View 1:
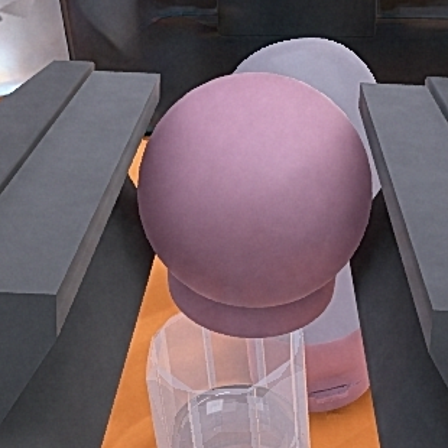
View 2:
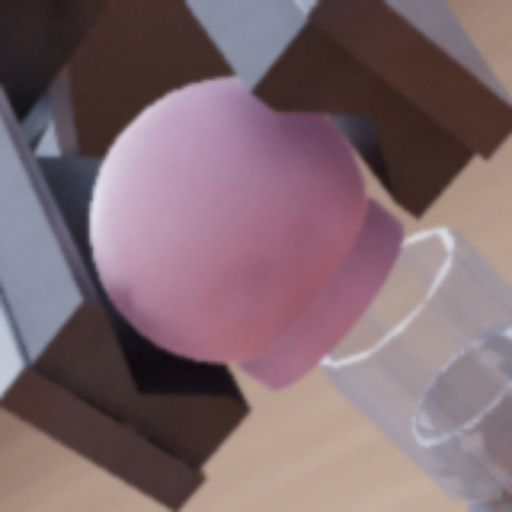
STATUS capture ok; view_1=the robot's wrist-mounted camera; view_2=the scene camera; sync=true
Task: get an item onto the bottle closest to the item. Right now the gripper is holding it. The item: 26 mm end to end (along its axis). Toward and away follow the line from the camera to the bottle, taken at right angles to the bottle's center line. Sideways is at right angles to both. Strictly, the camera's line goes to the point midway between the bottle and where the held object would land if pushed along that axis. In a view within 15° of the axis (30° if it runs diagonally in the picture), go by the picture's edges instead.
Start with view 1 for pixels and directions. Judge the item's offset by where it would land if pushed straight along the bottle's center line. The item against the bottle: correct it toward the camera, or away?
toward the camera

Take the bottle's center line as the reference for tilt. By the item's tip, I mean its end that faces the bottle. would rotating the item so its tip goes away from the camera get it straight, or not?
no

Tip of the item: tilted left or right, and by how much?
Left by 6°

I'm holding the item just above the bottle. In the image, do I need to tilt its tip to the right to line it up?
Yes

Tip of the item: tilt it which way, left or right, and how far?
6° to the right

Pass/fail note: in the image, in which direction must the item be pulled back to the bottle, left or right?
Left

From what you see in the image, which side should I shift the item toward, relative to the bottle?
The left
